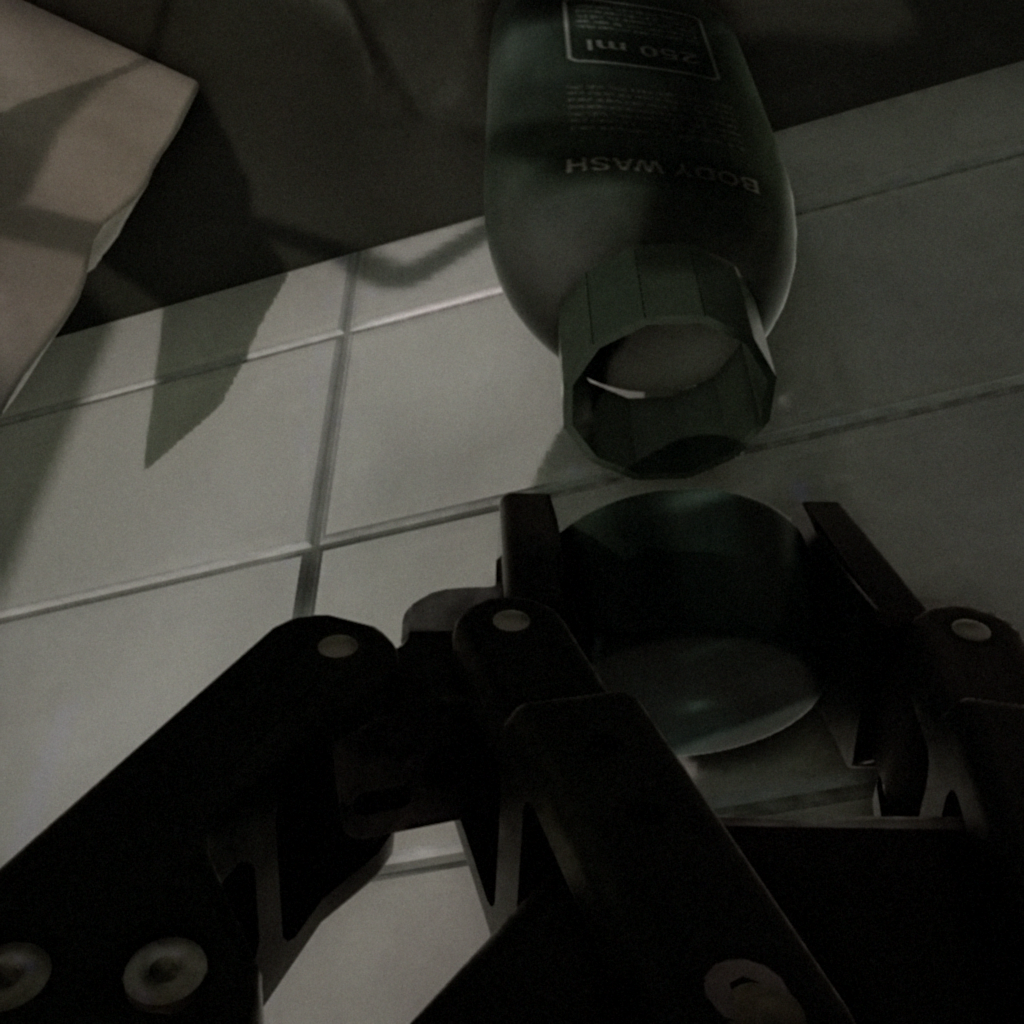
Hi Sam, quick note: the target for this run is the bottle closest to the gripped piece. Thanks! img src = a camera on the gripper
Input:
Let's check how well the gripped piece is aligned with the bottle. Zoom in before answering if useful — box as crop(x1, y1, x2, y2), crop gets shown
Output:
crop(400, 140, 970, 710)
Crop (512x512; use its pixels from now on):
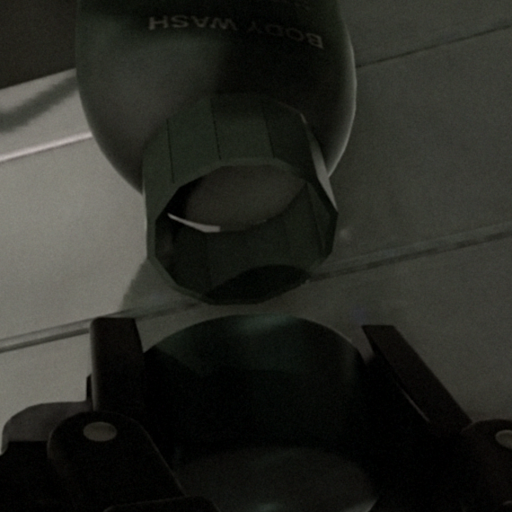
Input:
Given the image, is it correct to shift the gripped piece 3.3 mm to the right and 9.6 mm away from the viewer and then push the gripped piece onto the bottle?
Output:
Not yet. That move goes the wrong way. Swing the gripped piece's rear end 7° toward the viewer, pivoting on its leading end. Shift the gripped piece 3.3 mm to the right and 9.6 mm toward the viewer. Then push it straight on.
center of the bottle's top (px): [240, 236]
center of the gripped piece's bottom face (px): [244, 376]
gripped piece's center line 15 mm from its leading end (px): [254, 455]
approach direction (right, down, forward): [-0.02, -0.70, 0.71]
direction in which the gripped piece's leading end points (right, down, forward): [-0.02, -0.78, 0.62]
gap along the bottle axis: 23.3 mm
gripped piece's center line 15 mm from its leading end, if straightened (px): [256, 448]
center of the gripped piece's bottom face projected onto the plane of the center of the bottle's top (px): [229, 280]
